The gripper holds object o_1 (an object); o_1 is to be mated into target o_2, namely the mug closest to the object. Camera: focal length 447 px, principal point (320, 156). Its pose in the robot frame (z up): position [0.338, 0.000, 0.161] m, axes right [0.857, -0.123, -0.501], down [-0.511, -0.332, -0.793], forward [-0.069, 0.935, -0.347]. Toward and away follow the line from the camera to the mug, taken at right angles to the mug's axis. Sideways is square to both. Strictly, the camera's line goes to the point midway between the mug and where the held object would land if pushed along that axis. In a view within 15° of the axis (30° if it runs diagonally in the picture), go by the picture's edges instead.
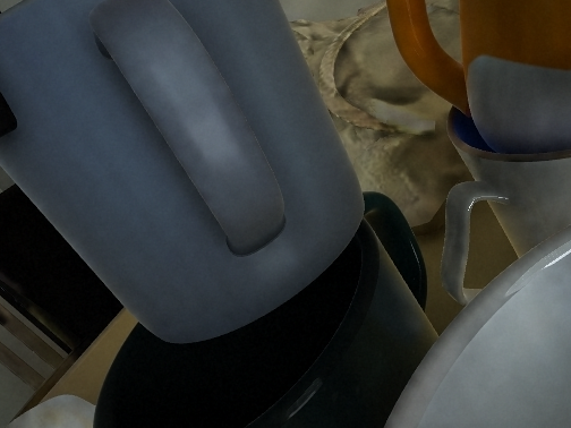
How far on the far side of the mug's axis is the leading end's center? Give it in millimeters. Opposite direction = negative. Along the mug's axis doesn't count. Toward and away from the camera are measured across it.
+7
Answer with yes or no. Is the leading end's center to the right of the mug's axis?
Yes
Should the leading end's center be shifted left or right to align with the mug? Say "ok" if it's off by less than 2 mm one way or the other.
Left
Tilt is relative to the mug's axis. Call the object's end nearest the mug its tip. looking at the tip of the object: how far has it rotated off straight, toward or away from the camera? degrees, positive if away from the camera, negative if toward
-4.1°
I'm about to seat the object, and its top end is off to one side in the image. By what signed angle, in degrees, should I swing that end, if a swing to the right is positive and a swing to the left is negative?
-5.0°
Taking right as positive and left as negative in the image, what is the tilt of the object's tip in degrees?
-5.0°
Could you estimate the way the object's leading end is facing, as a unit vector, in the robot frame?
[-0.05, -0.10, -0.99]
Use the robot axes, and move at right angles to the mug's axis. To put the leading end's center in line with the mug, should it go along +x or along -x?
-x
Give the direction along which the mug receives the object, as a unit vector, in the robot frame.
[0.00, 0.00, -1.00]
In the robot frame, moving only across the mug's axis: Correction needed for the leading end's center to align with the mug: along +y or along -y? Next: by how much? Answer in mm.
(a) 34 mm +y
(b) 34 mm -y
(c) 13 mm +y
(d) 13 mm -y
d
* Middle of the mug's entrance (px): (231, 305)
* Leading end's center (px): (260, 252)
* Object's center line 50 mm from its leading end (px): (177, 120)
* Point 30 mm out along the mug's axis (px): (171, 234)
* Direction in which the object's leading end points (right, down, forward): [0.46, 0.85, 0.26]
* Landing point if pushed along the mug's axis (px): (267, 262)
